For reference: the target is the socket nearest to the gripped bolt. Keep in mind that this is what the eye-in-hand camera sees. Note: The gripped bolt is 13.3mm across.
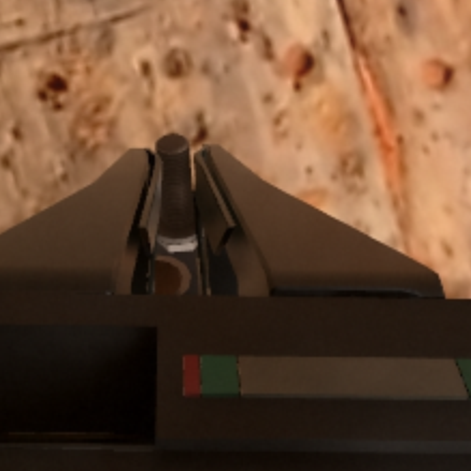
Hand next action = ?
Swing the gripped bolt's rear end 3° left and 8° away from the camera, pivoting on its leading end. Shift the gripped bolt 9 mm left and 3 mm towards the camera. Then guide it straight in.
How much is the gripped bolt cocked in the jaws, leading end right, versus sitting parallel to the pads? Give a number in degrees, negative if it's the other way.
+5
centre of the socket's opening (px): (145, 281)
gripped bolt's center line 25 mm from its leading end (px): (172, 147)
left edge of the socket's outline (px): (109, 288)
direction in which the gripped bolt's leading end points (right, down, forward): [0.06, 0.75, 0.66]
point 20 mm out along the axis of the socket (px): (131, 206)
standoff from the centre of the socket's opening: 8 mm
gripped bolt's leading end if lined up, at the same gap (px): (140, 253)
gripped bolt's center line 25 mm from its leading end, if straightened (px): (164, 139)
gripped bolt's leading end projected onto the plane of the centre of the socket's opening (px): (184, 268)
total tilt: 9°
